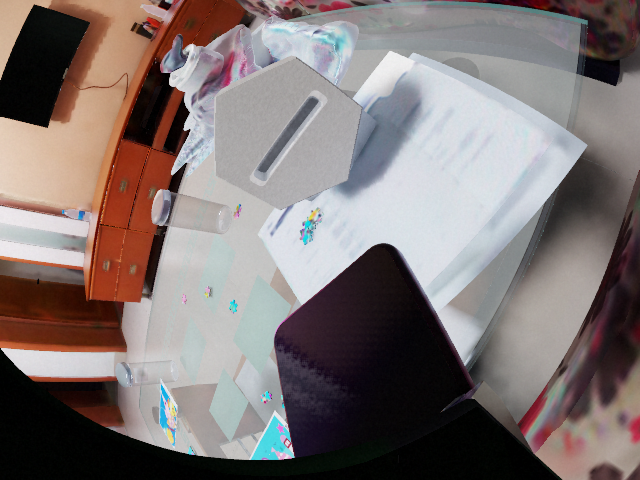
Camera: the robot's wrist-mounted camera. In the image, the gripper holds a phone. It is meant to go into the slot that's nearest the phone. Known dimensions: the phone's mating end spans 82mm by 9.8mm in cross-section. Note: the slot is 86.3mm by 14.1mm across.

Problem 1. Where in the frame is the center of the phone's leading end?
[327, 289]

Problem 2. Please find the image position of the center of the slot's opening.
[286, 139]

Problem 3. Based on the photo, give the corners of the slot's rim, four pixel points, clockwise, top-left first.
[311, 93], [324, 103], [265, 182], [251, 175]

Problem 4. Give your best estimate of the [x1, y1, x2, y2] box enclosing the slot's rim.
[251, 93, 324, 182]

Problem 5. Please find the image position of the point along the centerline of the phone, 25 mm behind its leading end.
[340, 332]

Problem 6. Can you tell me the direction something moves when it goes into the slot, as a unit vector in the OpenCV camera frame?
[-0.18, -0.60, 0.78]

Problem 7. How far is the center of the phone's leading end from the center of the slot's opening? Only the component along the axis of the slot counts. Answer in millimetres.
Hard to tell at this size: about 134 to 160 mm. A closer look would help.

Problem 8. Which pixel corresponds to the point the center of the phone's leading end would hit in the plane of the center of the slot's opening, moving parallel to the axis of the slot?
[295, 170]

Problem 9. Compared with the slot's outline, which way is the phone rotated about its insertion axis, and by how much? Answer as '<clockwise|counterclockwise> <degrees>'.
clockwise 5

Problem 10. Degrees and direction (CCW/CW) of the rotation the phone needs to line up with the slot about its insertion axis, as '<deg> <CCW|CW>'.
5 CCW

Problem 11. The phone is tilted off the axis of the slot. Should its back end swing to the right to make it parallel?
No

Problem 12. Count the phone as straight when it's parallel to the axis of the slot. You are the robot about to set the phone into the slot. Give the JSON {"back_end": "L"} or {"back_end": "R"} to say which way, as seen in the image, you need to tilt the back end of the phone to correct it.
{"back_end": "L"}

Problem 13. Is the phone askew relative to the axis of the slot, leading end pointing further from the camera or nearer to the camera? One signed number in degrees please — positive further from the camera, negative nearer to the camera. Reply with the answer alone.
-4

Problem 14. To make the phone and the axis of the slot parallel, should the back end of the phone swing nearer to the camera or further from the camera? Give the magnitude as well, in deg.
4° nearer

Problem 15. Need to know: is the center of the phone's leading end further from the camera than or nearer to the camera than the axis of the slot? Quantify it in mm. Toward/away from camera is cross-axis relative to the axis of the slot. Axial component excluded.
30.1 mm further

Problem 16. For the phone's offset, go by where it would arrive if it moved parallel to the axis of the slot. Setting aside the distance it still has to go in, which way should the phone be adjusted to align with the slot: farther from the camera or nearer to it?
Nearer
